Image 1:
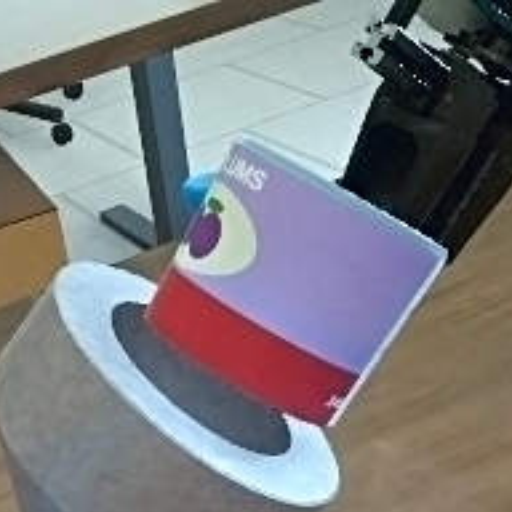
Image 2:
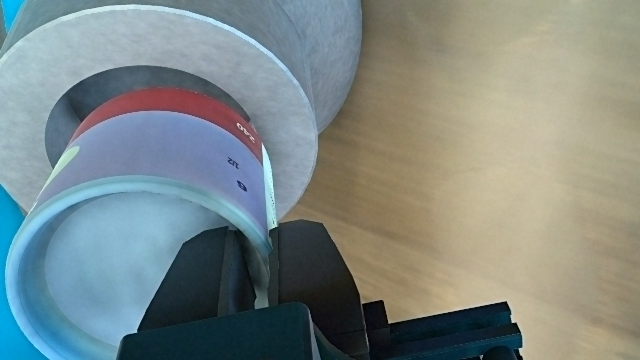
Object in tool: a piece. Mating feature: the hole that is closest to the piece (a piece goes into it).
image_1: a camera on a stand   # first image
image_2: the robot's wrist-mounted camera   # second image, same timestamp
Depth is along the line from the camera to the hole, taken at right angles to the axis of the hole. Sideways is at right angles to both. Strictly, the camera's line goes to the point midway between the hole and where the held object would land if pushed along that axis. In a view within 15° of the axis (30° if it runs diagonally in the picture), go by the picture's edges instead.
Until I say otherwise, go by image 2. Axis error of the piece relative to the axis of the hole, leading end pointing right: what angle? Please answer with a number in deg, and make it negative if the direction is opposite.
3
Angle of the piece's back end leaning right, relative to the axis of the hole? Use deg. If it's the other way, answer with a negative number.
-3
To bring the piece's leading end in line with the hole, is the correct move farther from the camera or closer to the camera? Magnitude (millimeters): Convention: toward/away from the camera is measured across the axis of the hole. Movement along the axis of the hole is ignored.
closer, 3.3 mm
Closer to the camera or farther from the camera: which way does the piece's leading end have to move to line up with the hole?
closer
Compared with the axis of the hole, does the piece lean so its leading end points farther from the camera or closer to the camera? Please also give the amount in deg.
farther, 12 degrees
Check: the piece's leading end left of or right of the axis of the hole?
right
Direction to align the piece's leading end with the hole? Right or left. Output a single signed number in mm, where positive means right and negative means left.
-5.8
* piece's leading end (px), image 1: [238, 369]
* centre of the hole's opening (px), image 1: [203, 376]
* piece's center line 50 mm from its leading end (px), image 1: [332, 212]
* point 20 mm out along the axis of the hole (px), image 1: [245, 324]
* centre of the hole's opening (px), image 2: [154, 152]
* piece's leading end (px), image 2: [170, 180]
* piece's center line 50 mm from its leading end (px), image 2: [149, 282]
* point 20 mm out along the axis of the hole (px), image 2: [149, 197]
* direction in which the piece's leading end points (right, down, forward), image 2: [-0.08, -0.51, 0.86]
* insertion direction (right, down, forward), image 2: [-0.09, -0.69, 0.72]
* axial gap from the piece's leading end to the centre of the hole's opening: 8.3 mm
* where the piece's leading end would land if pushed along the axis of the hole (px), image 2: [172, 162]
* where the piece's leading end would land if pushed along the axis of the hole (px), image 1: [220, 390]
